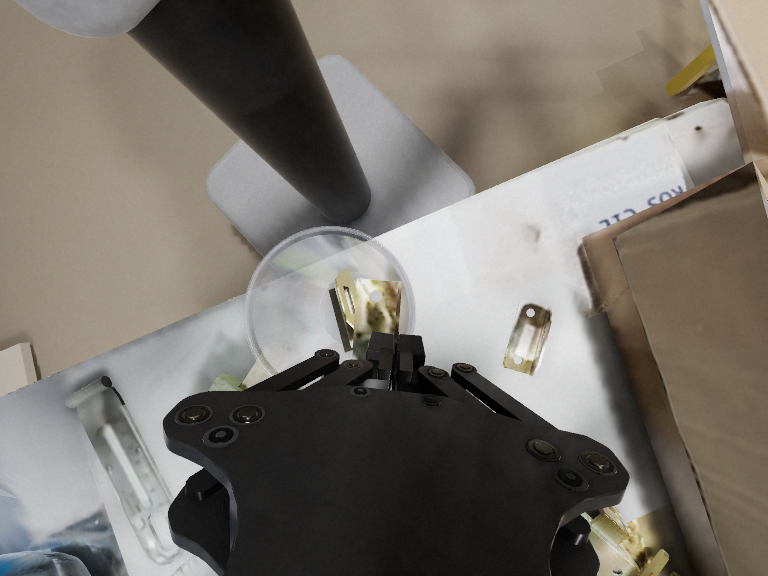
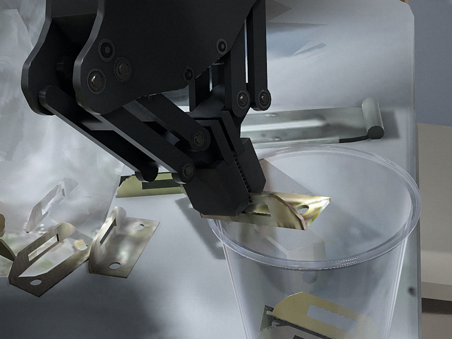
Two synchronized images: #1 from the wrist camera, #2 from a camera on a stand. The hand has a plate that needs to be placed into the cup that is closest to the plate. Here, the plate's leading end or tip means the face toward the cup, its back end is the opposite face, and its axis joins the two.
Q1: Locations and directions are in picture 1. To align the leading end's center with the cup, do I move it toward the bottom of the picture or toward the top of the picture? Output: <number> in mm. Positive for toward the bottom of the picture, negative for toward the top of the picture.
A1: -6.8
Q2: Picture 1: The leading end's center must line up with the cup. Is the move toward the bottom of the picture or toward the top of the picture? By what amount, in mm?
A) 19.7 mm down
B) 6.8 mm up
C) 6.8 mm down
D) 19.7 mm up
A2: B
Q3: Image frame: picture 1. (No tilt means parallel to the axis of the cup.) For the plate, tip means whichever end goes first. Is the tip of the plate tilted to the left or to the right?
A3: The tip is tilted to the left.
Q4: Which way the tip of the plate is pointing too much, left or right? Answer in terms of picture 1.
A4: It points too much to the left.
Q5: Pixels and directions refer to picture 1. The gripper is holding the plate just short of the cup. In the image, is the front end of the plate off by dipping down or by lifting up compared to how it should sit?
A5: up
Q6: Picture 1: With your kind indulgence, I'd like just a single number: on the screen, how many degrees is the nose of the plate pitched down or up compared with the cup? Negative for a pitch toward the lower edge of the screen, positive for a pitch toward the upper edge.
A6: +12.8°
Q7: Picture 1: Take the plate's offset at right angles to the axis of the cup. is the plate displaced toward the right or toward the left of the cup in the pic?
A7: toward the right
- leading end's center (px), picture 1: (375, 331)
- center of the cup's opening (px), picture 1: (327, 313)
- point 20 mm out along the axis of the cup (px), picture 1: (314, 314)
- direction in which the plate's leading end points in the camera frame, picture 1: [0.03, -0.18, 0.98]
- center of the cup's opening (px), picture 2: (313, 199)
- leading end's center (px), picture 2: (265, 209)
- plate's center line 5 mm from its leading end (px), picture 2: (261, 196)
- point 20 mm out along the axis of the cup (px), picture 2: (311, 147)
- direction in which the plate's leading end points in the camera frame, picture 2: [0.28, 0.84, 0.47]
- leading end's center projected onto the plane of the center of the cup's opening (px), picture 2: (266, 227)
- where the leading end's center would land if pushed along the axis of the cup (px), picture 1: (377, 330)
